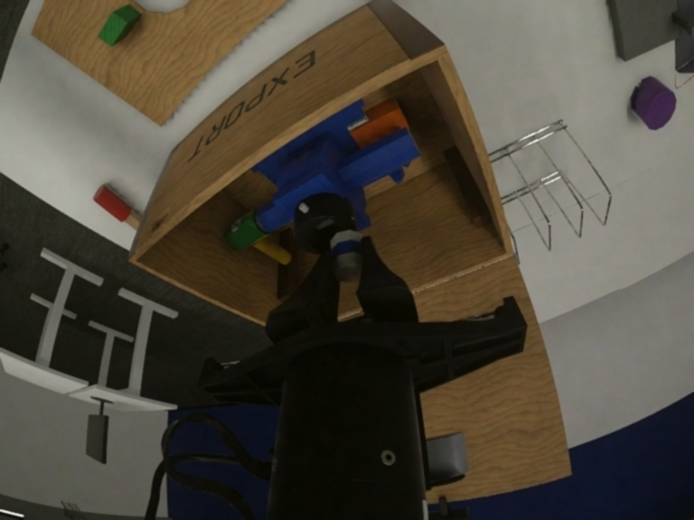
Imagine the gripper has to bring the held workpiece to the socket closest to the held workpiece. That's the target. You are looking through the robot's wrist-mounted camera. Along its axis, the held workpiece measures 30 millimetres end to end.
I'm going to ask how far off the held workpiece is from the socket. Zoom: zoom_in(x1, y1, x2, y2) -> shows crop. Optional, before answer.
zoom_in(260, 150, 410, 300)
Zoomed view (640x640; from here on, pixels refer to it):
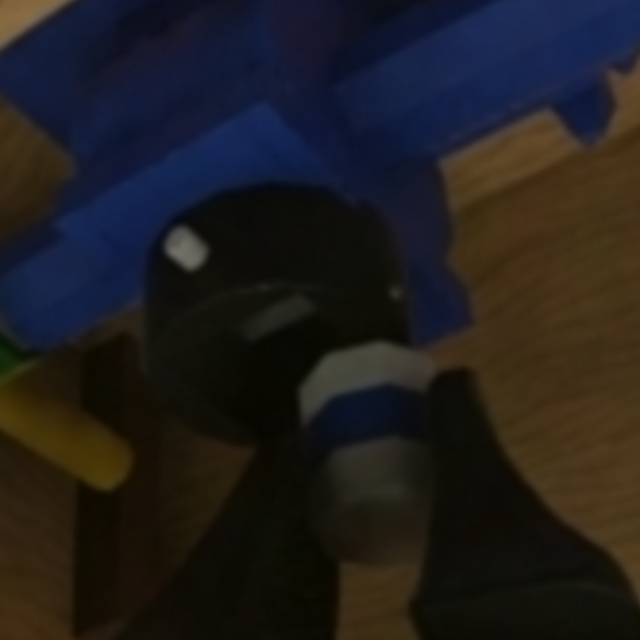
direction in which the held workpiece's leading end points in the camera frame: [-0.09, -0.82, 0.56]
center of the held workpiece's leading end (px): (371, 379)
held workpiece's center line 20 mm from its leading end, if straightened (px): (382, 481)
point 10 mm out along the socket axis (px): (283, 422)
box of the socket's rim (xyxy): [157, 291, 399, 445]
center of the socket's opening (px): (280, 374)

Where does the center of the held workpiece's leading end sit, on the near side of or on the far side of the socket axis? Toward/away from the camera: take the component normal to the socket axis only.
near side

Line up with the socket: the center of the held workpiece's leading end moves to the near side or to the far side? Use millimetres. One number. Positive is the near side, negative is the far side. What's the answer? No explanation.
-4
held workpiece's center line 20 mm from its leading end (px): (383, 481)
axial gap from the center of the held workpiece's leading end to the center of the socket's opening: 6 mm

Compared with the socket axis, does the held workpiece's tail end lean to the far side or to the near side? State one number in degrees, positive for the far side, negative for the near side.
0

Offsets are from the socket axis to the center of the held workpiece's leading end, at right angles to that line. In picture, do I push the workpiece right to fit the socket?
No

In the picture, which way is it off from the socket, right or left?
right
